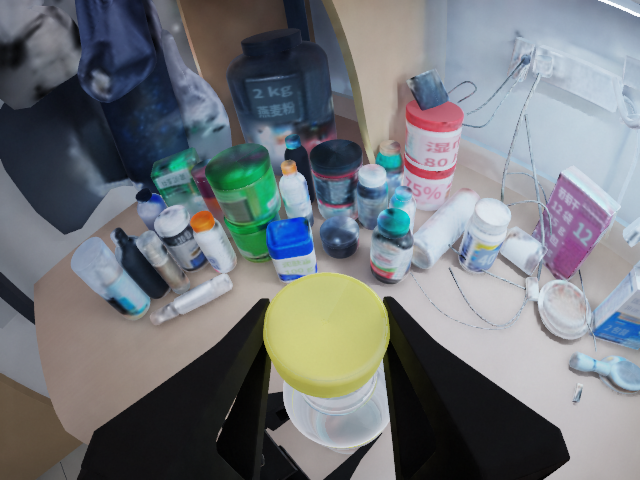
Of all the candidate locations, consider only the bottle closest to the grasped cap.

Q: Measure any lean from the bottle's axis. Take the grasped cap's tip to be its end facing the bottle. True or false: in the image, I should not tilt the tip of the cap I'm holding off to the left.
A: True
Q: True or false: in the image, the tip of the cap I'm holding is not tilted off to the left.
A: False
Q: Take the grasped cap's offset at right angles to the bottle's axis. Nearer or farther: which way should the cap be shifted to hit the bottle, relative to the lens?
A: Farther
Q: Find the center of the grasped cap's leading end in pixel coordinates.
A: (326, 343)
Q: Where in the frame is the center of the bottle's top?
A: (332, 360)
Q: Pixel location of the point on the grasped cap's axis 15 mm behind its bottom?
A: (326, 326)
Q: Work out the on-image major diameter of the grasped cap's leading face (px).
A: 113 px
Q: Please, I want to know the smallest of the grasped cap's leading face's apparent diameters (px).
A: 102 px
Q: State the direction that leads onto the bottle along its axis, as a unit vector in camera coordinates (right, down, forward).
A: [0.13, 0.65, 0.75]
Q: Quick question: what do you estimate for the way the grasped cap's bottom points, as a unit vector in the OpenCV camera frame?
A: [0.03, 0.66, 0.75]
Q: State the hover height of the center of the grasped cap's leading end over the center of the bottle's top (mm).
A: 27.9 mm
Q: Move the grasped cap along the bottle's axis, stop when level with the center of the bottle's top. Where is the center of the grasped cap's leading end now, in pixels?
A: (333, 366)
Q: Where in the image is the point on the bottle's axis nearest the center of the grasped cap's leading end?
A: (326, 337)
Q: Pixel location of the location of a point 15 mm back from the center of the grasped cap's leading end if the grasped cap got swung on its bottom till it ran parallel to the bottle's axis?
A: (321, 326)
